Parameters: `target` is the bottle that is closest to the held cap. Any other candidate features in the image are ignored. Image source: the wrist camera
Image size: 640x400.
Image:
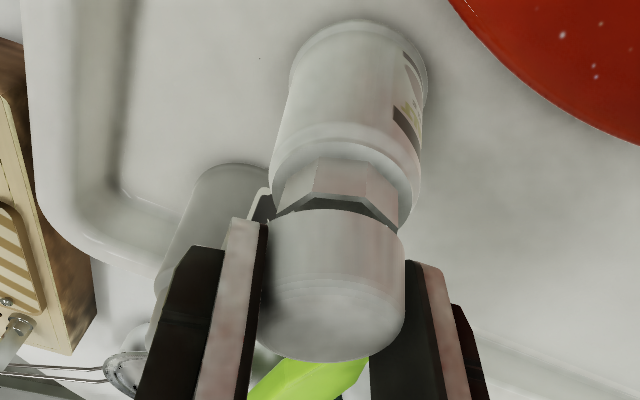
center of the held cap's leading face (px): (324, 262)
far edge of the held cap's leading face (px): (318, 301)
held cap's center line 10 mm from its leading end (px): (324, 306)
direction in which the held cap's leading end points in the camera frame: [0.01, -0.73, 0.69]
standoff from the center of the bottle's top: 0.0049 m
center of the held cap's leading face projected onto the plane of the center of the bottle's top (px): (327, 244)
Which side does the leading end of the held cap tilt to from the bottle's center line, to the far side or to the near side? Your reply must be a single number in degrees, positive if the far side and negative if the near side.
-4
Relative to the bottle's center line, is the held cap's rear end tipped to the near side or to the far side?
far side
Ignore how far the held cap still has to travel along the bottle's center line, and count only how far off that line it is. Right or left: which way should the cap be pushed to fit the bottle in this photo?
It should be pushed to the right.
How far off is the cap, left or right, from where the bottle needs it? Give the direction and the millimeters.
1.3 mm left
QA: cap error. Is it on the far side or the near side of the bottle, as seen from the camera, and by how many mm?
Far side, 2.2 mm
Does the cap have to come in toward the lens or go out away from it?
in
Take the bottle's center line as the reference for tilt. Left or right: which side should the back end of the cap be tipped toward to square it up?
Left
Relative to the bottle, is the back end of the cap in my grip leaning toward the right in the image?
Yes
